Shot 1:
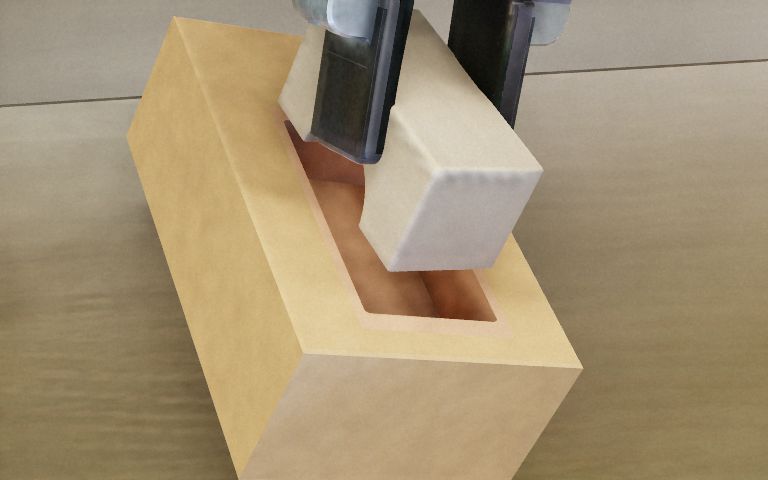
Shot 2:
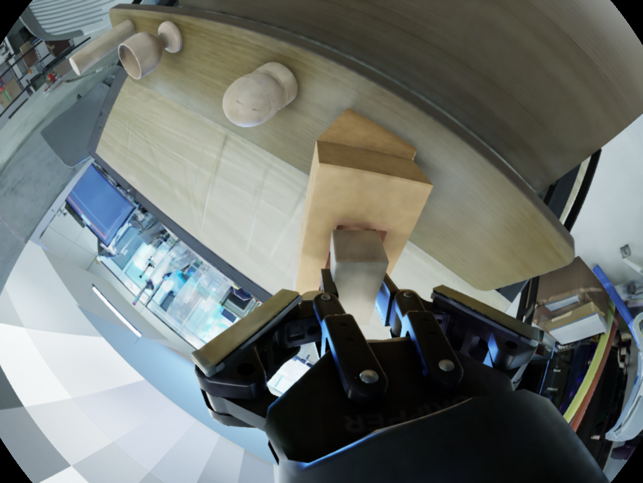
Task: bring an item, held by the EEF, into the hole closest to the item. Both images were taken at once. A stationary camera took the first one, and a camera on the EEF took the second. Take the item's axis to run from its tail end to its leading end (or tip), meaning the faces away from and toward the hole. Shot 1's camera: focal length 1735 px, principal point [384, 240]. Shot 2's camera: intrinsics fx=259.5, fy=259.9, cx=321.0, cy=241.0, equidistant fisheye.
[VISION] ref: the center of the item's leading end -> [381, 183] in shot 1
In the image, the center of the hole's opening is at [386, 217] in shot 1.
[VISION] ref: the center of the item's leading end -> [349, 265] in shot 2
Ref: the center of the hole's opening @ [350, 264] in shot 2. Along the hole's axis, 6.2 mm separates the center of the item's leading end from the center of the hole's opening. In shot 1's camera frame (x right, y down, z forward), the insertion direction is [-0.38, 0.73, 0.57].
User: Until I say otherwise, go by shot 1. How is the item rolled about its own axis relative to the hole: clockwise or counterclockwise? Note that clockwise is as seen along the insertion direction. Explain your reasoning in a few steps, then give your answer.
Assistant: Across its leading end, its midline runs from [328, 183] to [432, 183]
Matched to the hole, that would run from [325, 178] to [435, 189]
So it's rolled about 8° counterclockwise
Answer: Counterclockwise
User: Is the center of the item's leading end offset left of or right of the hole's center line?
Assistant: Left
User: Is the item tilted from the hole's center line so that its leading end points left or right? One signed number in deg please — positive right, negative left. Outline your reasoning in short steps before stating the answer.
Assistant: Leading end at [381, 183]
20 mm back along its center line: [413, 115]
If it were straight, that would be at [415, 117]
The difference has a component of 2.6 px left
At about 4.45 px/mm, that's 2.6 / 4.45 = 0.6 mm
Its tail end leans asin(0.6 / 20) = 2° that way, so its leading end points right
Answer: 2
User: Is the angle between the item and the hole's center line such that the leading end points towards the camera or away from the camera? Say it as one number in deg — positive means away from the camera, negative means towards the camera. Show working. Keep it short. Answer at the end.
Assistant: If it were straight, the item would be seen about 57° from end-on
It's seen about 58° from end-on
Its tail end leans 58 - 57 = 1° away from the camera, so its leading end points towards the camera
Answer: -1
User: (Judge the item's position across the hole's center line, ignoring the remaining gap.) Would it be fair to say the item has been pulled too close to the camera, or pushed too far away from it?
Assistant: pushed
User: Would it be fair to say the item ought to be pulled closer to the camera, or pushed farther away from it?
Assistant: pulled
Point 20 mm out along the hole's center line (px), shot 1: [420, 152]
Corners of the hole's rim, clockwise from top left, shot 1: [282, 119], [405, 134], [498, 322], [365, 313]
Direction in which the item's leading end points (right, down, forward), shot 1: [-0.36, 0.75, 0.55]
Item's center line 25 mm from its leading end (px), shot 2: [354, 294]
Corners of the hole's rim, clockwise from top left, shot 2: [337, 224], [387, 231], [359, 294], [318, 291]
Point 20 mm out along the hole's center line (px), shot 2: [353, 285]
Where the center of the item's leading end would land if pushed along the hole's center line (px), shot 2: [348, 259]
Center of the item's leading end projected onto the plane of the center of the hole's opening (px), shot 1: [371, 203]
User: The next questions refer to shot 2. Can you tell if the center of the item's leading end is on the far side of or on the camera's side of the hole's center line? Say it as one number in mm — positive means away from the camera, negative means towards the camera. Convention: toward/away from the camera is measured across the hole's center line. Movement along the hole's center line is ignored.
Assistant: -5.1
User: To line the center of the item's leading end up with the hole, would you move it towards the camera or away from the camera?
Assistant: Away
